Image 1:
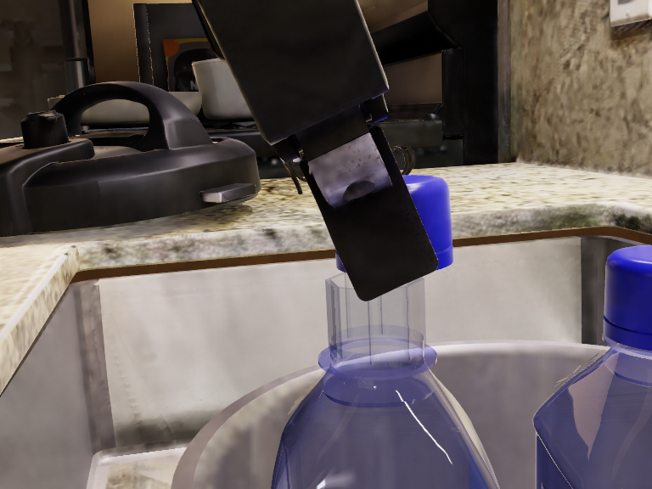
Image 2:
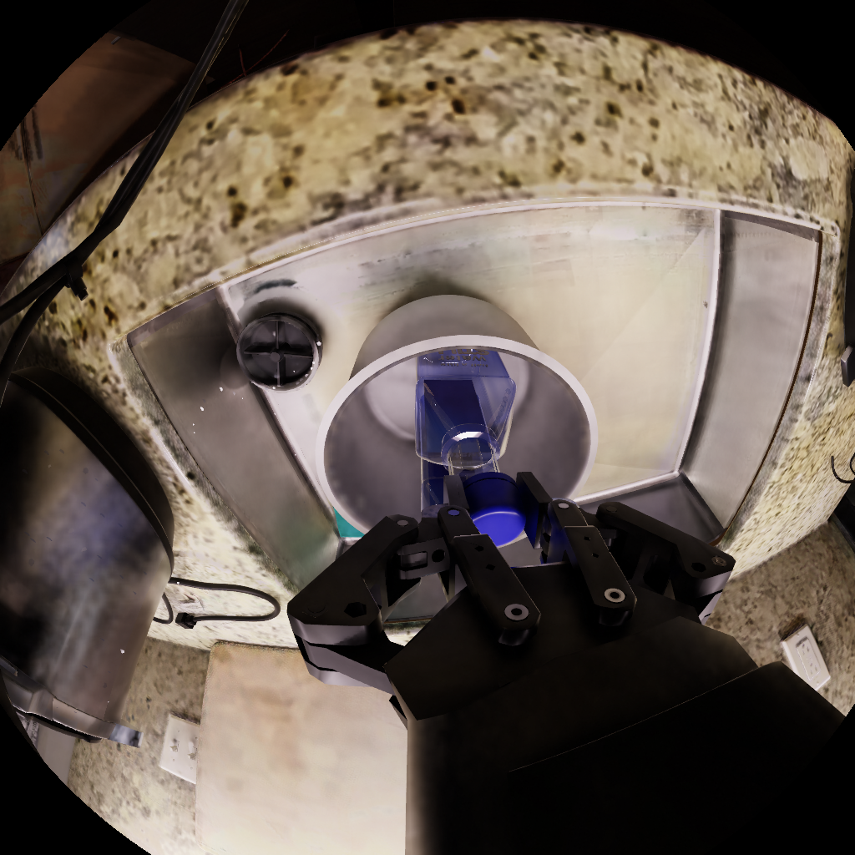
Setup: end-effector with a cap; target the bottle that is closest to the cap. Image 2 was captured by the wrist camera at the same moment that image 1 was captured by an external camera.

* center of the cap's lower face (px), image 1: (394, 262)
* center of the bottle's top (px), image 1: (374, 279)
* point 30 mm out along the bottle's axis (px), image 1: (370, 165)
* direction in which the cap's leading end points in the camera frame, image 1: [0.07, 0.98, 0.18]
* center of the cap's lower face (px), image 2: (487, 495)
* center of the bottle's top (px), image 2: (476, 483)
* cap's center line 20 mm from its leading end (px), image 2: (493, 526)
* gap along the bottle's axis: 3.0 mm
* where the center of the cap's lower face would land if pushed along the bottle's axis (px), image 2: (486, 491)
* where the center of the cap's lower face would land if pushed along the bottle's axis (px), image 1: (394, 273)

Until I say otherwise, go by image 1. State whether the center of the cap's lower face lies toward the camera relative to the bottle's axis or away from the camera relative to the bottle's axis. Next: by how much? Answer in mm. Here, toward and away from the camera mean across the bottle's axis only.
away, 6.1 mm

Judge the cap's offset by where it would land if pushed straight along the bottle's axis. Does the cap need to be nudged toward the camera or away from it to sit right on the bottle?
Toward it

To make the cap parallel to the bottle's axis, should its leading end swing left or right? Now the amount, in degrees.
left, 1 degree

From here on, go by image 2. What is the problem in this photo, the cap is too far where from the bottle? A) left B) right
B

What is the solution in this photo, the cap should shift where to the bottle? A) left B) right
A
